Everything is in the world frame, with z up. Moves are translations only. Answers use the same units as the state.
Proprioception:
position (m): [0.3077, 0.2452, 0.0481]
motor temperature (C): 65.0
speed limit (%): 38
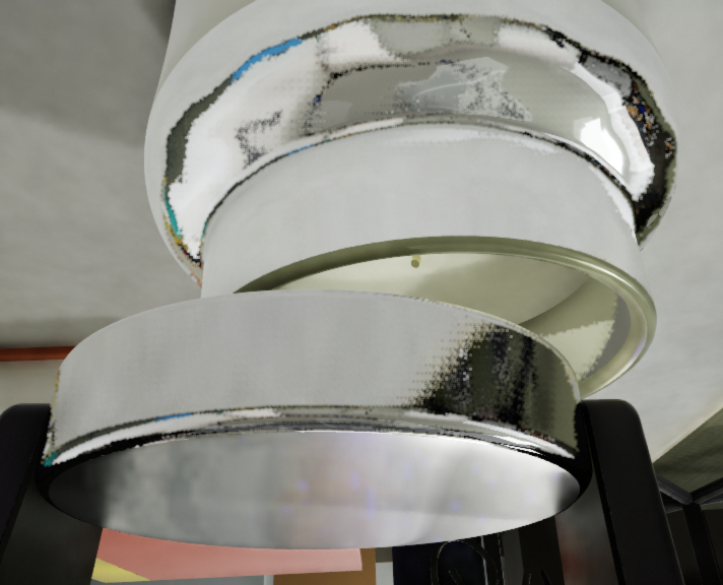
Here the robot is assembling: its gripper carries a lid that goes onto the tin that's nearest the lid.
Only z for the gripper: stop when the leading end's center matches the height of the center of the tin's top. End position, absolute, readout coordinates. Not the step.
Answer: [0.3077, 0.2452, 0.0423]
